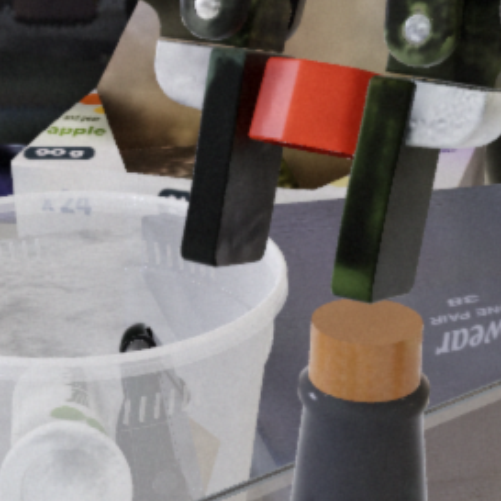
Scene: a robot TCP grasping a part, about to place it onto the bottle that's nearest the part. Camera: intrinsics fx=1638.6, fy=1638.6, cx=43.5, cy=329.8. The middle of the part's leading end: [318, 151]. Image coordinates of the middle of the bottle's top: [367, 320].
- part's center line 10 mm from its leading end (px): [330, 93]
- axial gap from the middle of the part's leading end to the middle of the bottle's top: 34.6 mm
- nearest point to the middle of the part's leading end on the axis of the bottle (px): [376, 140]
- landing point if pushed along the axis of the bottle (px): [311, 333]
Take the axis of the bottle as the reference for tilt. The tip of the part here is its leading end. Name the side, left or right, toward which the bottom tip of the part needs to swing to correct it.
right
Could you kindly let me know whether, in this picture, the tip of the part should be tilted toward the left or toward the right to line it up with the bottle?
The tip should be tilted toward the right.
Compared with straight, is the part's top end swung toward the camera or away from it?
The top end is swung away from the camera.
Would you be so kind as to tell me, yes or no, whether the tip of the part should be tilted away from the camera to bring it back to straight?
Yes
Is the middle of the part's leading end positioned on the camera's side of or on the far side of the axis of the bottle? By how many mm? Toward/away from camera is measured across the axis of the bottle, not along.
camera's side, 6.5 mm
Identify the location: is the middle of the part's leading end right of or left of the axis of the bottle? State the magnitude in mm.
left, 9.9 mm
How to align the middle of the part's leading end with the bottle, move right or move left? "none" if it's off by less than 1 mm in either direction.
right
